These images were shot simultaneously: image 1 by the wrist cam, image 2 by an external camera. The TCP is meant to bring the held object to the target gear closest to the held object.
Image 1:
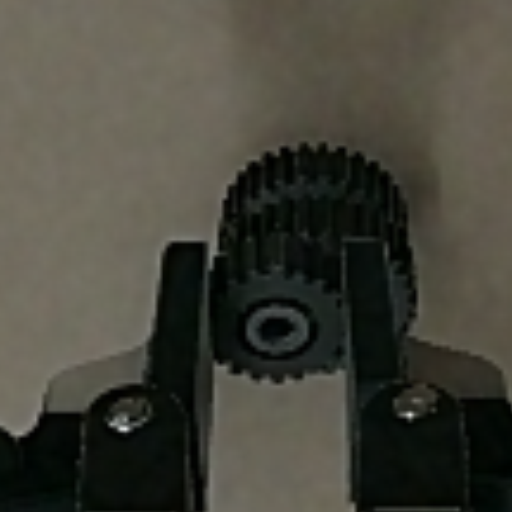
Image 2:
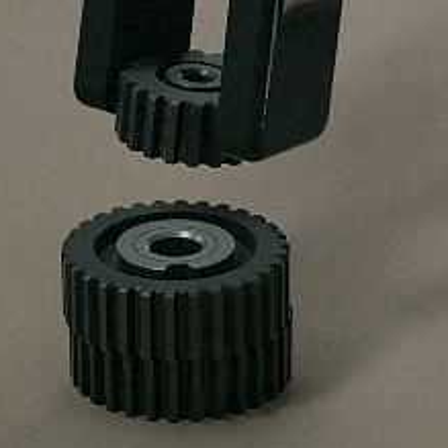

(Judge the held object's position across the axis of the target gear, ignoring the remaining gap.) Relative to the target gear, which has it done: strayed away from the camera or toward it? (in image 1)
toward
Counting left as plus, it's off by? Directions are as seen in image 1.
7 mm
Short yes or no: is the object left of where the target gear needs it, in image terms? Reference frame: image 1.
Yes
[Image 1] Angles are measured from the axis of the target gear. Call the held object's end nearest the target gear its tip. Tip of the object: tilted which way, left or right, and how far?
4° to the left
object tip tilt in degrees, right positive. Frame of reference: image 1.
-4
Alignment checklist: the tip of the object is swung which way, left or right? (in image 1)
left
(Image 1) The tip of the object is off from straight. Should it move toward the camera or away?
toward
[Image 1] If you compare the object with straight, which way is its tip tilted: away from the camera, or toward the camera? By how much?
Away from the camera, 4 degrees
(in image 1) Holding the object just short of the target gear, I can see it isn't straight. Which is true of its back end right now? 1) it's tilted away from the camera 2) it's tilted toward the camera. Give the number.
2
